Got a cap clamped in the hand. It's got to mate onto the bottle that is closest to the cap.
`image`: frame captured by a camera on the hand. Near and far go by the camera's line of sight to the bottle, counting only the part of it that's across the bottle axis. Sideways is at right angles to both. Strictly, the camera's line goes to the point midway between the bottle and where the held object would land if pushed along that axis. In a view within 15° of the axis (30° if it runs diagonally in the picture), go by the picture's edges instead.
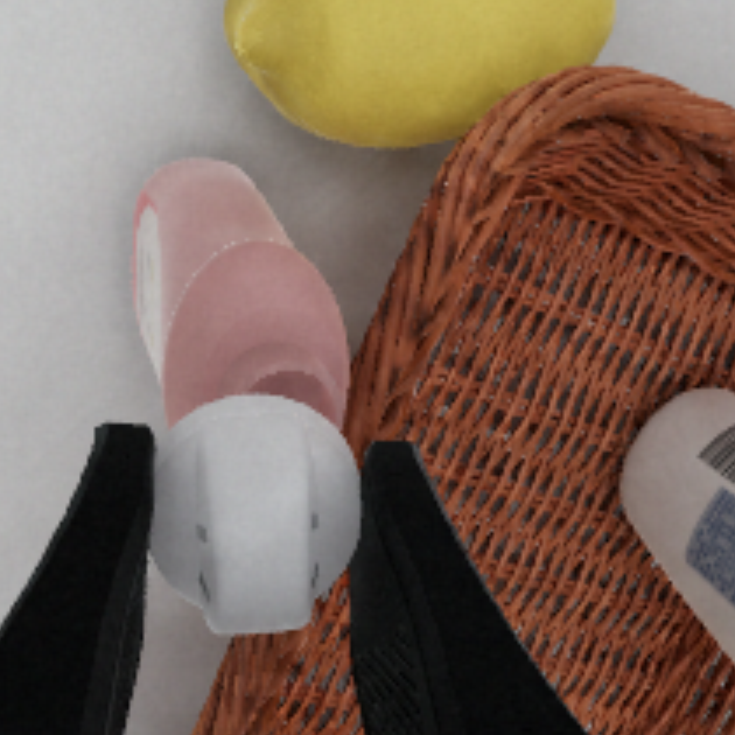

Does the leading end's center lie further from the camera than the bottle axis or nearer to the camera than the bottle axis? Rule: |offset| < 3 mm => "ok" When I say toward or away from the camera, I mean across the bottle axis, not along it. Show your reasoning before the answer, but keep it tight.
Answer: Leading end at (251, 491), bottle at (285, 418)
Gap along the axis ≈ 25.3 mm
Pushed straight on, it lands at (220, 411)
Its miss has a component of 33.7 px nearer to the camera
Scale that way ≈ 5.86 px/mm
Offset = 33.7 / 5.86 = 5.8 mm
Answer: Nearer

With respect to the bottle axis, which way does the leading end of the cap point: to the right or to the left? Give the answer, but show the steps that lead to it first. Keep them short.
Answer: Leading end at (251, 491)
10 mm back along its center line: (256, 533)
If it were straight, that would be at (266, 531)
The difference has a component of 9.6 px to the left
At about 8.34 px/mm, that's 9.6 / 8.34 = 1.2 mm
Its rear end leans asin(1.2 / 10) = 7° that way, so its leading end points to the right
Answer: Right
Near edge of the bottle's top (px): (263, 367)
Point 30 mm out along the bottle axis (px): (335, 515)
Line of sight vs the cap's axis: 30 deg
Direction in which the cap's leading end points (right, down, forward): [-0.10, -0.27, 0.96]
